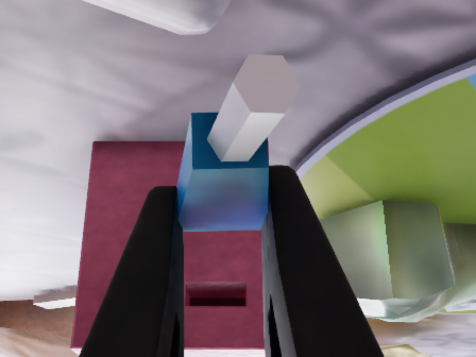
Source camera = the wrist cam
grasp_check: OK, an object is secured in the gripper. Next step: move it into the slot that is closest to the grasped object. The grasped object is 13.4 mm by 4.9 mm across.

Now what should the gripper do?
Swing the object's back end 3.0 degrees left and 13.8 degrees up in the image, pivoting on its leading end. Shift the object 2.1 mm left and 4.1 mm up in the image. Then slide it straight in.
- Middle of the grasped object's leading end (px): (220, 215)
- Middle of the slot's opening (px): (216, 293)
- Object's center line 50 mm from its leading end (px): (244, 98)
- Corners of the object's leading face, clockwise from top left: (174, 199), (265, 198), (266, 231), (174, 231)
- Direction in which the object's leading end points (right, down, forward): [-0.04, 0.17, 0.98]
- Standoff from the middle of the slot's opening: 57.0 mm
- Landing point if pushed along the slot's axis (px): (224, 310)
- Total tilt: 14.2 degrees
